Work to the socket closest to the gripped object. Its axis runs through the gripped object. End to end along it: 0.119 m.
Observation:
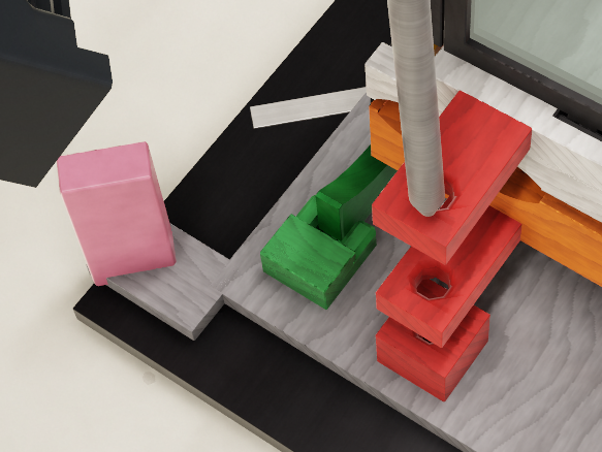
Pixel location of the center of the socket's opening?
[434, 190]

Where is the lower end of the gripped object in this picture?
[428, 210]

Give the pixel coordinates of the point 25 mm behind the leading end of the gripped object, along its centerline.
[422, 144]

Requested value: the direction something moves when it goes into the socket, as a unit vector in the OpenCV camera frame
[0.04, 0.51, 0.86]

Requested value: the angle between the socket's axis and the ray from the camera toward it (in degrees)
31°

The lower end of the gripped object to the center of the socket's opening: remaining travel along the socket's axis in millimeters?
2.1 mm

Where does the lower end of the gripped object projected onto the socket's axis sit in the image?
[434, 185]

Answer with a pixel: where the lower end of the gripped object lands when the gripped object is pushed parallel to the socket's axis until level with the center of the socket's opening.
[428, 215]

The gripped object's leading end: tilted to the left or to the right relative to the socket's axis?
Right

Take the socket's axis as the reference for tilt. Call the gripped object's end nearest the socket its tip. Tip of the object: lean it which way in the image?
Left

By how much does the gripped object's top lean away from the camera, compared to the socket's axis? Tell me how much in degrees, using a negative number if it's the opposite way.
4

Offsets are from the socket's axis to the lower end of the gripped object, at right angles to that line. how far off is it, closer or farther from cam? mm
closer, 6.6 mm

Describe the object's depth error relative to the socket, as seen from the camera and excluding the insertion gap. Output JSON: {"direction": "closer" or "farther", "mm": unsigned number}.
{"direction": "closer", "mm": 6.6}
